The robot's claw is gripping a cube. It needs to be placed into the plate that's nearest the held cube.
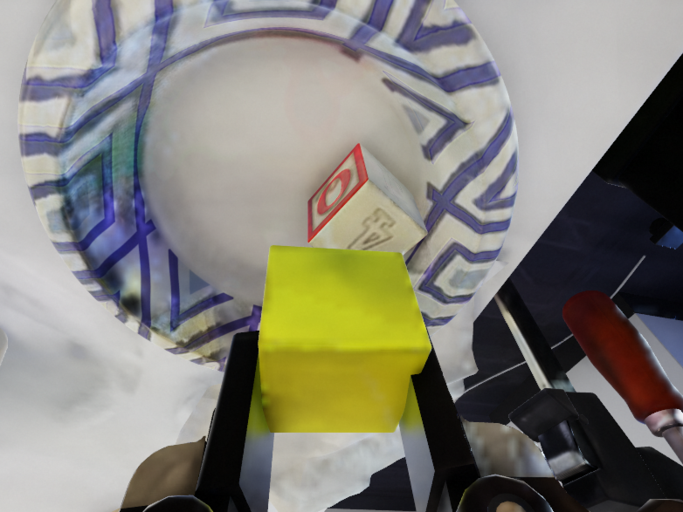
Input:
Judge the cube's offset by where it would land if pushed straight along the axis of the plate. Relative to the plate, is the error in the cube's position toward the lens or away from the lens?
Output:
Toward the lens
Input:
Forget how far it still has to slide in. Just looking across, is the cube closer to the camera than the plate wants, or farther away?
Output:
closer
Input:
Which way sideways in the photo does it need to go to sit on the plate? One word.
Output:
left
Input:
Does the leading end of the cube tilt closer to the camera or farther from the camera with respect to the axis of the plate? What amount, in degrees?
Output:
1 degree farther
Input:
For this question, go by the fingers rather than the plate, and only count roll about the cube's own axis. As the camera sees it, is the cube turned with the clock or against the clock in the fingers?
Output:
with
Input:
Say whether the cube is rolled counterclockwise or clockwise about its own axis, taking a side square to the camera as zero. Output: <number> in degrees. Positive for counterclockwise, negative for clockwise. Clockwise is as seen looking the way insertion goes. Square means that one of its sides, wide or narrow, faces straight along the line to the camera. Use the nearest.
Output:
-9
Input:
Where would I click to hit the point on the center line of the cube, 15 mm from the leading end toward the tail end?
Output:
[334, 342]
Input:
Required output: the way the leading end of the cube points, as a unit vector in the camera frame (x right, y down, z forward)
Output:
[-0.06, -0.72, 0.69]
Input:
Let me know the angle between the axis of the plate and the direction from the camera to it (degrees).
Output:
35
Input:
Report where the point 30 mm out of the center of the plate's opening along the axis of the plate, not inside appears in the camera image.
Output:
[282, 314]
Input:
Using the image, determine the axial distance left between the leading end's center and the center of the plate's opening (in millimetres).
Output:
36
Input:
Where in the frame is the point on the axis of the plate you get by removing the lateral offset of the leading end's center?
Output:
[281, 330]
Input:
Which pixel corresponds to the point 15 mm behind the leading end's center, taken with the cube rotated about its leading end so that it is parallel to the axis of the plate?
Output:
[333, 343]
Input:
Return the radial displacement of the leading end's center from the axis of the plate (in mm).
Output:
18
